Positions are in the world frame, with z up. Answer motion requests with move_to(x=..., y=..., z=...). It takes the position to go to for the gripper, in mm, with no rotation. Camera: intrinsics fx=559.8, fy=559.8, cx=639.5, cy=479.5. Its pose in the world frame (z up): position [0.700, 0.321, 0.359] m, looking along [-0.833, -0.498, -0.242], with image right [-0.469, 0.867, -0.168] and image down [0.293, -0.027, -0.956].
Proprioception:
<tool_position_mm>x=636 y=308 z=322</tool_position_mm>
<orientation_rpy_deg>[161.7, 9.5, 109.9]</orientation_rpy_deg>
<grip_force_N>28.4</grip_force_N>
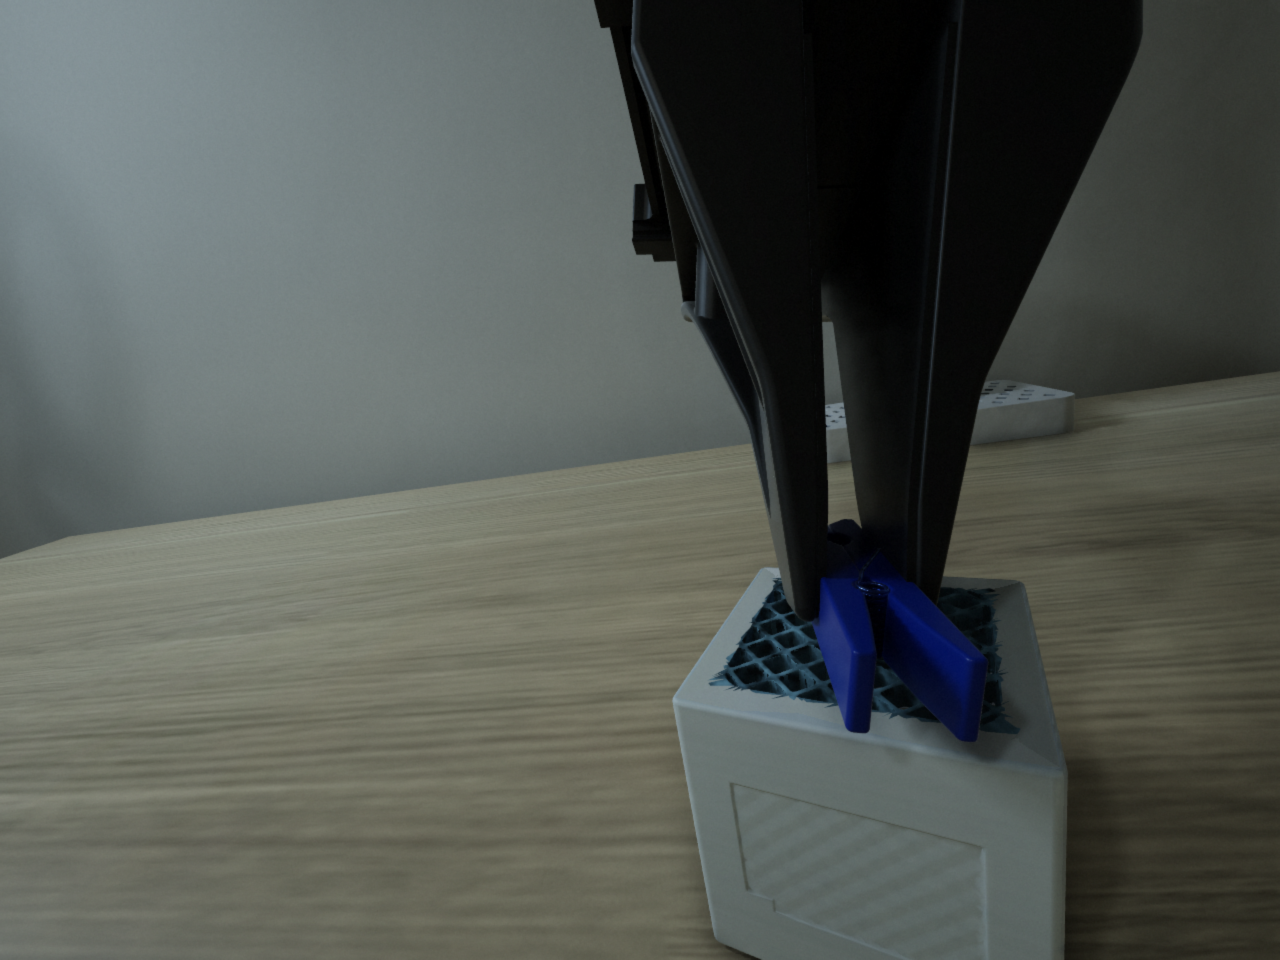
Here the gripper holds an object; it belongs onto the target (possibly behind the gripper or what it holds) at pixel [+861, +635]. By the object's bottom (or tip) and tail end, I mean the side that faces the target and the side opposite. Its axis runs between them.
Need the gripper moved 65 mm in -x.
move_to(x=571, y=308, z=322)

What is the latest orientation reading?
[161.7, 9.5, 109.9]
